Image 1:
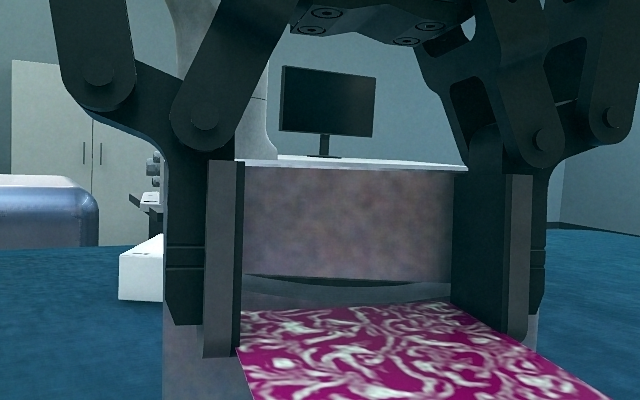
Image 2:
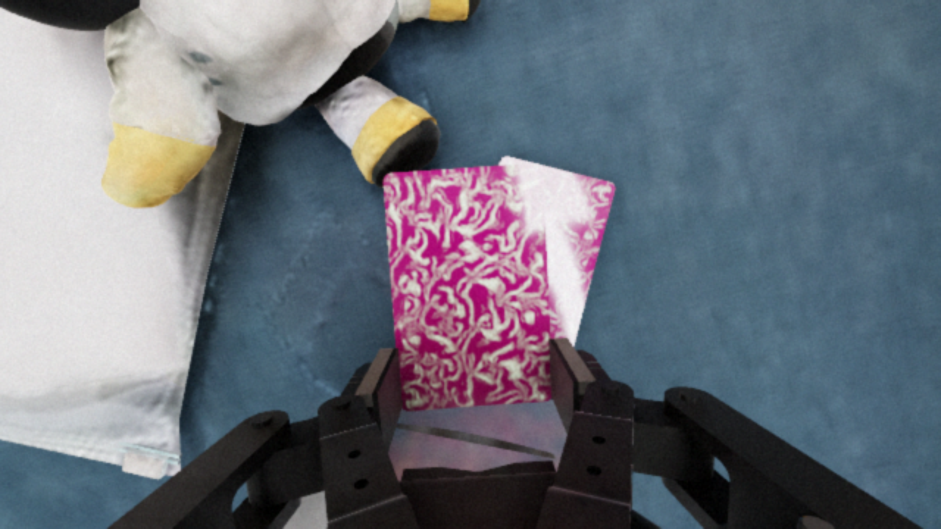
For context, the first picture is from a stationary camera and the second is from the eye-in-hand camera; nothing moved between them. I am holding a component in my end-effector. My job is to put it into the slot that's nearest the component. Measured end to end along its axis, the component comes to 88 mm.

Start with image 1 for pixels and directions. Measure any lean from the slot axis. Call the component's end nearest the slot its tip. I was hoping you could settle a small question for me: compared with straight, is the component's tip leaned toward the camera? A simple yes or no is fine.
Yes
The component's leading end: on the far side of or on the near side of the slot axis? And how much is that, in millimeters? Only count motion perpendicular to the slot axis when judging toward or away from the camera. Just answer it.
far side, 0.8 mm
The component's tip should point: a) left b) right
b
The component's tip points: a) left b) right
a
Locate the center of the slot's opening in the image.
(338, 290)
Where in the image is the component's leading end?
(341, 306)
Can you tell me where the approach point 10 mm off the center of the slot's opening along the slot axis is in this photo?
(339, 301)
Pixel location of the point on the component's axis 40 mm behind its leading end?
(412, 375)
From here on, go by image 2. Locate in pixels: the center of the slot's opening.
(471, 438)
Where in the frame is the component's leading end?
(477, 406)
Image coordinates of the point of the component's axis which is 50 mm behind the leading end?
(468, 273)
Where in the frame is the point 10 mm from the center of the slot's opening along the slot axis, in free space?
(477, 412)
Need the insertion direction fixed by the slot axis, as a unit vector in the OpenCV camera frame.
[-0.20, 0.98, 0.08]
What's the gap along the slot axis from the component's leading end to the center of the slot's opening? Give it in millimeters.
12.2 mm
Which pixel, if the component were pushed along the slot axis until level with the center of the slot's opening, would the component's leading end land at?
(470, 436)
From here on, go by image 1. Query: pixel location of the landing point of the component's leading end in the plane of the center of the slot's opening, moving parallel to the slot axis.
(339, 293)
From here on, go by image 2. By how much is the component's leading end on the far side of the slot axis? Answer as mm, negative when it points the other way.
0.8
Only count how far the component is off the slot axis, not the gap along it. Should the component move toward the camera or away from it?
toward
